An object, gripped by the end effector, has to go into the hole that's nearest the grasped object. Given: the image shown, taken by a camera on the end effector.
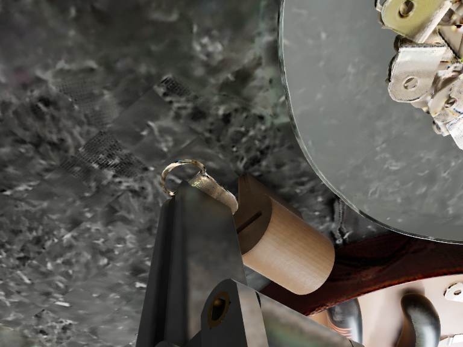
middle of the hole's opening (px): [246, 224]
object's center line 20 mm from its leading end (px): [189, 184]
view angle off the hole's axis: 58°
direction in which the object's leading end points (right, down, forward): [0.70, 0.59, 0.41]
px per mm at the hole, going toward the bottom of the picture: 2.7

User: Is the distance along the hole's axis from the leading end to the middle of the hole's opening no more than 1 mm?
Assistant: no
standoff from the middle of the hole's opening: 8 mm
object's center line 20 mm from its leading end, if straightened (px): [187, 188]

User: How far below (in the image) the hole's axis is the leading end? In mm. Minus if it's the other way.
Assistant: 1

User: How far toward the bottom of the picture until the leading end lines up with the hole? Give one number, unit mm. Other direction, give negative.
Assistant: -1

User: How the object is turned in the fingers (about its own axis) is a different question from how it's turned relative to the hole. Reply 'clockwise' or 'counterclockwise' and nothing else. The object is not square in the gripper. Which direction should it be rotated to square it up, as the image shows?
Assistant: counterclockwise

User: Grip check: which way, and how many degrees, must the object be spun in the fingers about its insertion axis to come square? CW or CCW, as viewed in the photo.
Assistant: CCW 7°

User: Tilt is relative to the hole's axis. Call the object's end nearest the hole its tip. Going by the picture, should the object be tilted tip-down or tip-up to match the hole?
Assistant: tip-up
